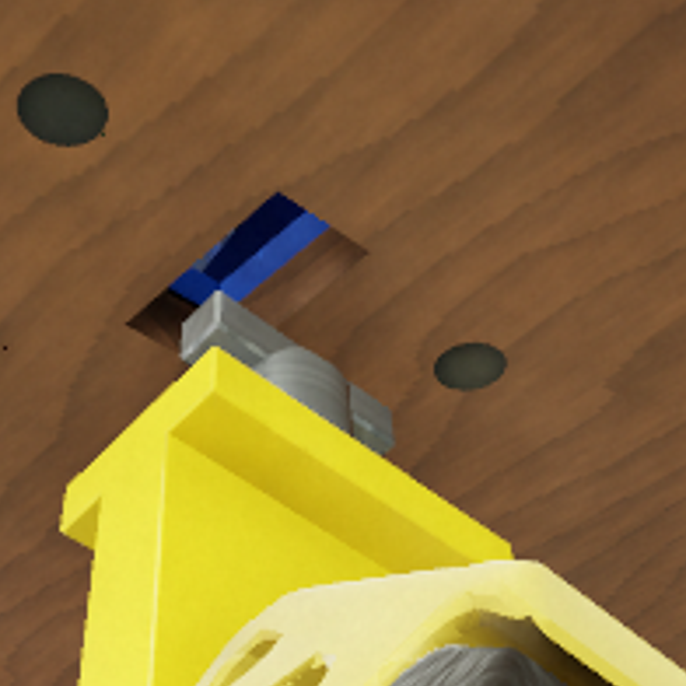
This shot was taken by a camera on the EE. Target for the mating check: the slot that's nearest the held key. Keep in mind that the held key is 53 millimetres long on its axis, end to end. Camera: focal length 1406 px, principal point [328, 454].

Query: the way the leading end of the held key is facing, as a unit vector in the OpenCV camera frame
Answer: [-0.04, -0.66, 0.75]
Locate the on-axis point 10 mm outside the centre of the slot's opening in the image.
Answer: [246, 388]
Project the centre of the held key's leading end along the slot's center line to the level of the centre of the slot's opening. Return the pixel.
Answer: [284, 248]
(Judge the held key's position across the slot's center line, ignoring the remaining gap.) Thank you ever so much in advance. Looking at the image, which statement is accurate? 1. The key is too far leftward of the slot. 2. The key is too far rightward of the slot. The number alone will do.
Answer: 2
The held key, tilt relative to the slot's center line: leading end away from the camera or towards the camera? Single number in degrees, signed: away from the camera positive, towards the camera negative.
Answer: 11
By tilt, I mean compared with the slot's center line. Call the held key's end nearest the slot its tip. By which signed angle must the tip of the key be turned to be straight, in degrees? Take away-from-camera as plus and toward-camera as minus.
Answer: -11°
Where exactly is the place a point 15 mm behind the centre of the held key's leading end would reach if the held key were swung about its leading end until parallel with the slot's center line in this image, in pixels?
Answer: [297, 549]
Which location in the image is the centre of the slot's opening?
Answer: [244, 288]
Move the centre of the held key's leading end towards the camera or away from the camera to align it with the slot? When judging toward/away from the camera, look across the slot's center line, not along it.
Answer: away
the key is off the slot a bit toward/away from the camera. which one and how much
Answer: toward, 4 mm
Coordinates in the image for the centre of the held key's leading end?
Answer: [289, 368]
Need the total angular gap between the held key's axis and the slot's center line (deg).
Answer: 11°
